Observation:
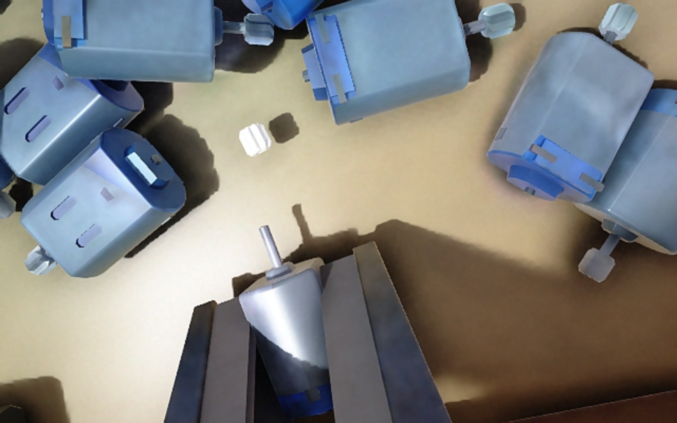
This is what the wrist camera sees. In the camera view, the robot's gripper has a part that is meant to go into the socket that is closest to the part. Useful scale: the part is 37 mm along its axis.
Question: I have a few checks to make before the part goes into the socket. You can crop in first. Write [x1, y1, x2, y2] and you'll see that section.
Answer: [110, 140, 380, 410]
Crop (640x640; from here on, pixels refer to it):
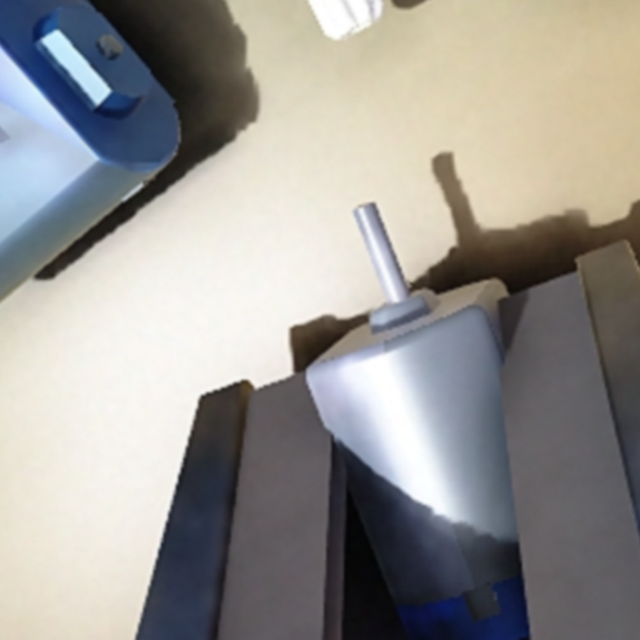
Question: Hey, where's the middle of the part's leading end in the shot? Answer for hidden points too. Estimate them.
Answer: (362, 203)
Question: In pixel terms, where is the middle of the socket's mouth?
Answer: (359, 28)
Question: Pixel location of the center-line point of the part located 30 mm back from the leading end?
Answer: (498, 552)
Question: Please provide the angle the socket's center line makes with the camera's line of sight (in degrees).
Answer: 82 degrees
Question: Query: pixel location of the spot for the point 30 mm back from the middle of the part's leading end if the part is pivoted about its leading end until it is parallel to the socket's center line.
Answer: (535, 536)
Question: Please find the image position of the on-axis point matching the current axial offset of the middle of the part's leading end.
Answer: (431, 168)
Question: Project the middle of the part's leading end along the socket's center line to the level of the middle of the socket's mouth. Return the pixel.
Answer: (289, 62)
